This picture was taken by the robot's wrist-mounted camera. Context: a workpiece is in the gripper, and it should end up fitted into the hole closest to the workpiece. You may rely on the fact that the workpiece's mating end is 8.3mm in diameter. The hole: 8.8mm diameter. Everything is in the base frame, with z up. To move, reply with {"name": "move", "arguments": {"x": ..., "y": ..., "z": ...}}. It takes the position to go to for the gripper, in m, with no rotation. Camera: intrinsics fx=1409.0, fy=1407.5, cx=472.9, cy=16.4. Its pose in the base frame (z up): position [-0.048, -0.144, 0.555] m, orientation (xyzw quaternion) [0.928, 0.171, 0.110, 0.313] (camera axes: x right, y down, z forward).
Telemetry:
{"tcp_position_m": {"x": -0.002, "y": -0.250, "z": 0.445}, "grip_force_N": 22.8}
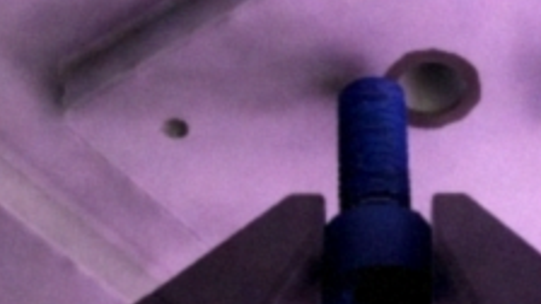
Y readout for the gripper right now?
-0.250 m
